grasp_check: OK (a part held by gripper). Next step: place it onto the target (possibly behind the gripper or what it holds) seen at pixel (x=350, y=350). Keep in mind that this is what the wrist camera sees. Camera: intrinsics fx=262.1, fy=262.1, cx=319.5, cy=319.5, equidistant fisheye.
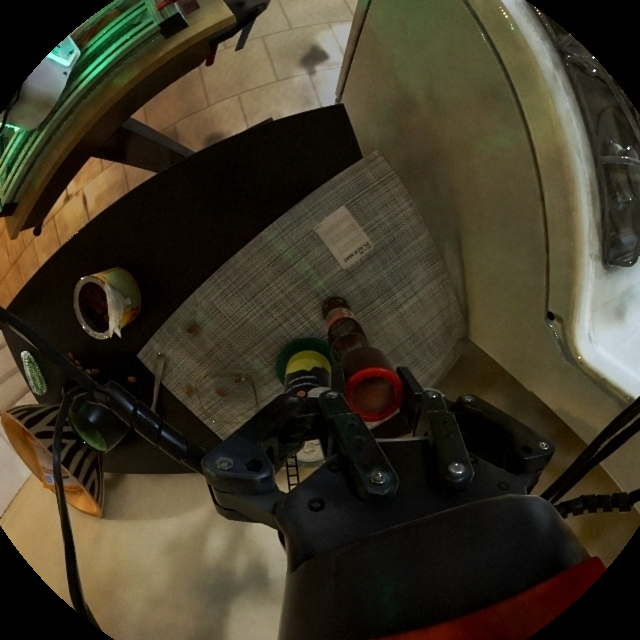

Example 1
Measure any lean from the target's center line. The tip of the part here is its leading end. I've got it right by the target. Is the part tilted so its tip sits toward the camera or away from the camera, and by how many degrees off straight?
Tip away from the camera, 8°
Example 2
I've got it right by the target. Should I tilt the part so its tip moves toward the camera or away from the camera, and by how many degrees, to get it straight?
Tip toward the camera, 8°
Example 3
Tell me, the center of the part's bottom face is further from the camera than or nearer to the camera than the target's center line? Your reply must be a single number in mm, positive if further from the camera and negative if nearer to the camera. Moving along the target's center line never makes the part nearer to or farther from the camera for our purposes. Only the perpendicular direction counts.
2.8
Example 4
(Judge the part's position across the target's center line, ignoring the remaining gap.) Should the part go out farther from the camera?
No
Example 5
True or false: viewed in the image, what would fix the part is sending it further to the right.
False
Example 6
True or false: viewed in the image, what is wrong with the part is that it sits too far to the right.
True
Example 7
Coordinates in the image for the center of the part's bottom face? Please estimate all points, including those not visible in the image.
[364, 371]
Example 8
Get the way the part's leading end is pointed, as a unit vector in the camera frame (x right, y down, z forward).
[0.04, -0.24, 0.97]
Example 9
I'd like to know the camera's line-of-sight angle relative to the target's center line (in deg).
29°
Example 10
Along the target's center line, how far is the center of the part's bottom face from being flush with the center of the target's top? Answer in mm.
32.0 mm
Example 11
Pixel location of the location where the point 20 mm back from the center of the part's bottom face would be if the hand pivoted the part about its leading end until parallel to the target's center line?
[370, 387]
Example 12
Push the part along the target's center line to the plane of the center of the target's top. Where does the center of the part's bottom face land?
[357, 351]
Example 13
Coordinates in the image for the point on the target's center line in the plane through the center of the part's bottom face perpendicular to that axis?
[356, 371]
